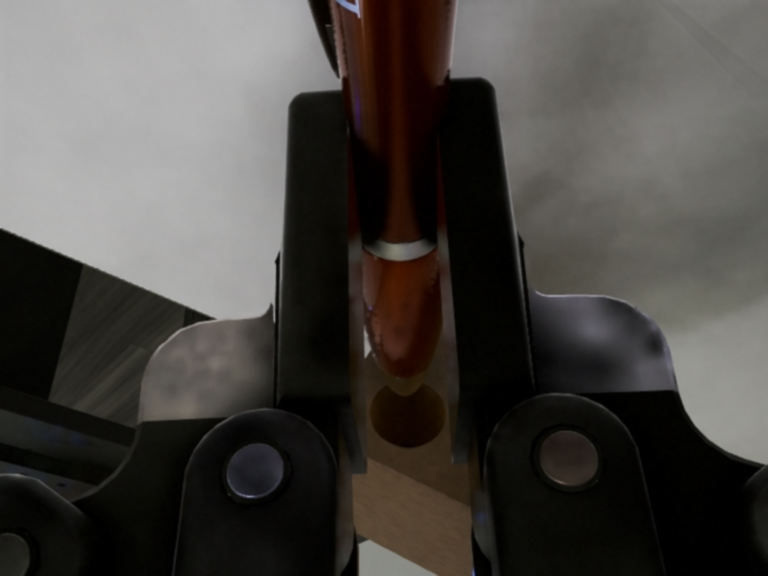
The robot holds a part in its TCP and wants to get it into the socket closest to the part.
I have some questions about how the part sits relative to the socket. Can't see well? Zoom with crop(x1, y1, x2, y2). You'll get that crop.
crop(240, 120, 590, 470)
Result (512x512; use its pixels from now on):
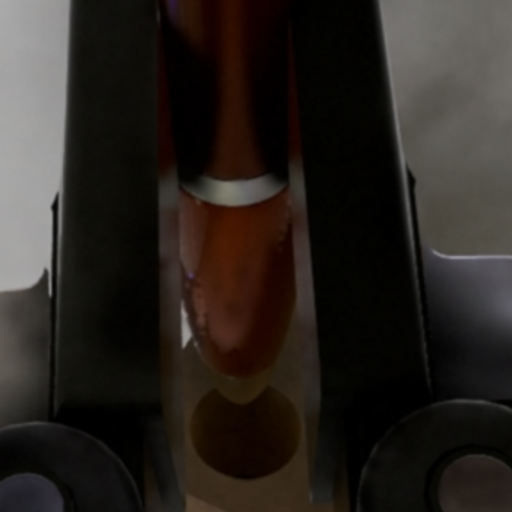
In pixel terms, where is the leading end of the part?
(240,390)
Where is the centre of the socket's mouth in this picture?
(245,428)
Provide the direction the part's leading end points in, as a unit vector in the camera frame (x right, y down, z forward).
[0.04, 0.51, 0.86]
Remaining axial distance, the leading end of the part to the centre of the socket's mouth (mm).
3 mm
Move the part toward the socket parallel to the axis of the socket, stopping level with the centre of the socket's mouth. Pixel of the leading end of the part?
(240,401)
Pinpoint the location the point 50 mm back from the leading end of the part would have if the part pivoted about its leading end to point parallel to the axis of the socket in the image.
(243,119)
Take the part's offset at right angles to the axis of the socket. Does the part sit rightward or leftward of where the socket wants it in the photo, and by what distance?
Leftward, 1 mm
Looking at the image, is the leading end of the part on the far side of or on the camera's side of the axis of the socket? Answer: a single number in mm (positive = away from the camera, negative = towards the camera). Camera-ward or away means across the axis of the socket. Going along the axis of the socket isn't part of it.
4
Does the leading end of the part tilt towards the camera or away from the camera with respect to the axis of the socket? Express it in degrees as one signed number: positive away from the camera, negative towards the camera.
6.7
